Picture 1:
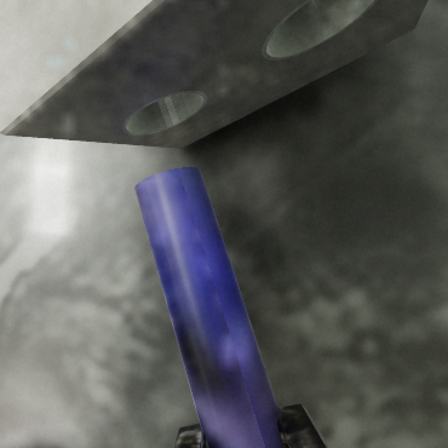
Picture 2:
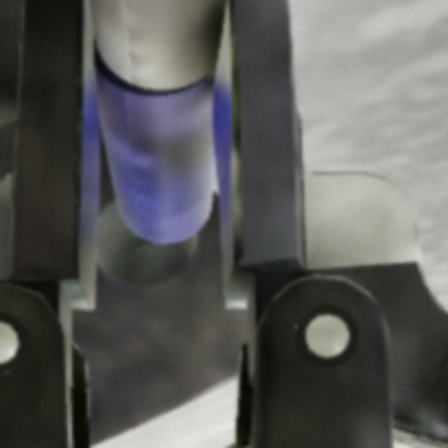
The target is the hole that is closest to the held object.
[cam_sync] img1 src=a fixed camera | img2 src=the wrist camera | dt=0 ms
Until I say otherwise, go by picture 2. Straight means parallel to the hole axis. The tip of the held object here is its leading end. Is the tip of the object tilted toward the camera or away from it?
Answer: away
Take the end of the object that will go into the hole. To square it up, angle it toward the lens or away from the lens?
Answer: Toward the lens
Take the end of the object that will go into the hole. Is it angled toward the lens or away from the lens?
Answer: Away from the lens
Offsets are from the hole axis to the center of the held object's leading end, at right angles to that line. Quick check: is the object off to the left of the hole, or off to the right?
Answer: It's off to the right.
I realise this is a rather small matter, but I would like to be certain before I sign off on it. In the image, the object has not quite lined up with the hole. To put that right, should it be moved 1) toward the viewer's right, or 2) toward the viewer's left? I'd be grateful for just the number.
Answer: 2
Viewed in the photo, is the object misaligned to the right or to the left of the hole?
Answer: Right
